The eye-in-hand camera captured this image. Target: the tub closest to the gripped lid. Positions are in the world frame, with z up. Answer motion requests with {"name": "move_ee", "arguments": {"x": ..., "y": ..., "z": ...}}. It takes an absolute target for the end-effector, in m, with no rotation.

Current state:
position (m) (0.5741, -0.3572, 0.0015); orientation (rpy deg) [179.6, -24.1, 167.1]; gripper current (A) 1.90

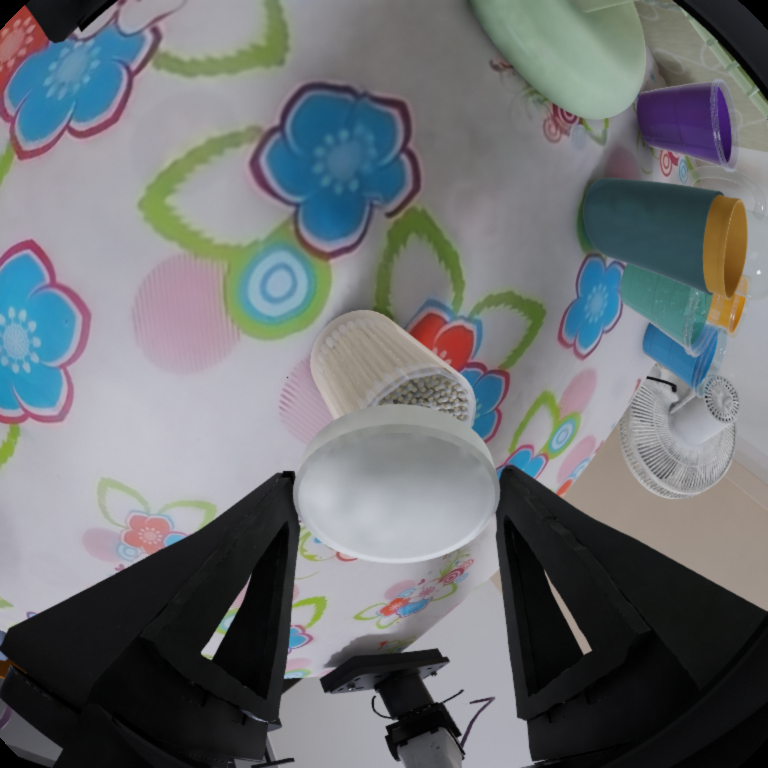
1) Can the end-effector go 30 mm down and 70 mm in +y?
{"name": "move_ee", "arguments": {"x": 0.5741, "y": -0.2872, "z": -0.0285}}
